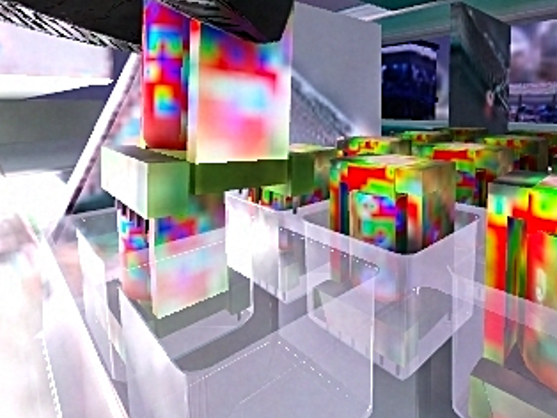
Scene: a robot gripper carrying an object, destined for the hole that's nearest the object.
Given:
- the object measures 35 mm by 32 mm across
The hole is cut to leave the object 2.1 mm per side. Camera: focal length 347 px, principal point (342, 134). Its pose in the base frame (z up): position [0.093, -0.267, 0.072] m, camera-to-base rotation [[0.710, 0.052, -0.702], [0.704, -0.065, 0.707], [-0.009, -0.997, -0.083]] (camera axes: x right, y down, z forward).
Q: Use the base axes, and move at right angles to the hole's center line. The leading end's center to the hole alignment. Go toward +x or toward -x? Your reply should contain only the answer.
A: +x
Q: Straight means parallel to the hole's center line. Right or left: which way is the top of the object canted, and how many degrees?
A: Right, 3.7 degrees
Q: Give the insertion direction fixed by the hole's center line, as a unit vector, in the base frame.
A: [0.00, 0.00, -1.00]
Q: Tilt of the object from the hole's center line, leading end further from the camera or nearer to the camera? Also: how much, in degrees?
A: 1.2° nearer
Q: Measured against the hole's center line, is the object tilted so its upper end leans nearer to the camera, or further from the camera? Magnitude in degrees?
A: 1.2° further
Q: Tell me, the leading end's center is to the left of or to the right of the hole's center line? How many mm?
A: 7.6 mm left
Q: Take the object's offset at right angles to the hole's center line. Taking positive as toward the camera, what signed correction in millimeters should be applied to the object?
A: +11.2 mm
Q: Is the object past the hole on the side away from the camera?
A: Yes
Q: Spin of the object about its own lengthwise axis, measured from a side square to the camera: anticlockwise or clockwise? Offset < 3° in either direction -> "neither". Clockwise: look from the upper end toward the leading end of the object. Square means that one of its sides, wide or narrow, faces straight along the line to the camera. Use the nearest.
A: anticlockwise
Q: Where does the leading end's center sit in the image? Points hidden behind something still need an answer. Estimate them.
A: (208, 211)
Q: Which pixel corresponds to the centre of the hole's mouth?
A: (247, 270)
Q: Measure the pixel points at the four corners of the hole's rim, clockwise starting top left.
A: (109, 272), (274, 224), (385, 269), (186, 379)
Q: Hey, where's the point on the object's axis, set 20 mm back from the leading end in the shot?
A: (210, 124)
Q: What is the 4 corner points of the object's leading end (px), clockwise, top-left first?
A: (114, 209), (241, 193), (297, 213), (153, 242)
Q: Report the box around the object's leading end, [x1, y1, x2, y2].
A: [114, 193, 297, 242]
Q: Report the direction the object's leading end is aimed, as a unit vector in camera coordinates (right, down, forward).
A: [-0.05, 1.00, 0.04]
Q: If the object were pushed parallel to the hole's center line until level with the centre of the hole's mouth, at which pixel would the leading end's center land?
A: (210, 254)
